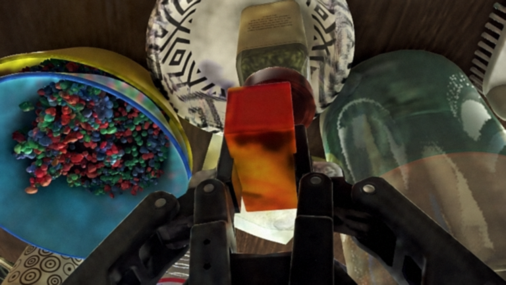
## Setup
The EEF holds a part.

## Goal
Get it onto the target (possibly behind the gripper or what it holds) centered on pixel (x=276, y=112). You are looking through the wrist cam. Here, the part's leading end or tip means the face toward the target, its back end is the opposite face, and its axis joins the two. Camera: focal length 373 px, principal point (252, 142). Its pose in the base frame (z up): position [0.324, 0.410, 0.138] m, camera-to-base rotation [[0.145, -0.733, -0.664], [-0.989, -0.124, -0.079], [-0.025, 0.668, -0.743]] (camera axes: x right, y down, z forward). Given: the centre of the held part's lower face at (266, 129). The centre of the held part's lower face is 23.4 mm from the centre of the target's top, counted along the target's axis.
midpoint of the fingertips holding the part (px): (266, 141)
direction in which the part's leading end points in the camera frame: [0.01, -0.73, 0.68]
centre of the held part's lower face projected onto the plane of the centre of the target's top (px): (265, 102)
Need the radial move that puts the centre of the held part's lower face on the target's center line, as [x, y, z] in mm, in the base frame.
[-5.5, -7.0, 0.0]
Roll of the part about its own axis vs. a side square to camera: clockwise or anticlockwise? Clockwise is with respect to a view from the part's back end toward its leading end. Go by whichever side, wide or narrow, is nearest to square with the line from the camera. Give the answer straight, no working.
anticlockwise
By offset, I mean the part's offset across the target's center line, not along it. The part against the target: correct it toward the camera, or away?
away
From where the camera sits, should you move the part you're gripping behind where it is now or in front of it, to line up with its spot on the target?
Behind
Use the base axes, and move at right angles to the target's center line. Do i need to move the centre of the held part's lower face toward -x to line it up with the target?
yes
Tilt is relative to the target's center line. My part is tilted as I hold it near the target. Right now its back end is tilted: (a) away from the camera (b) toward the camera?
a
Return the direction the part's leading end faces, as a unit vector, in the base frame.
[0.09, 0.03, -1.00]
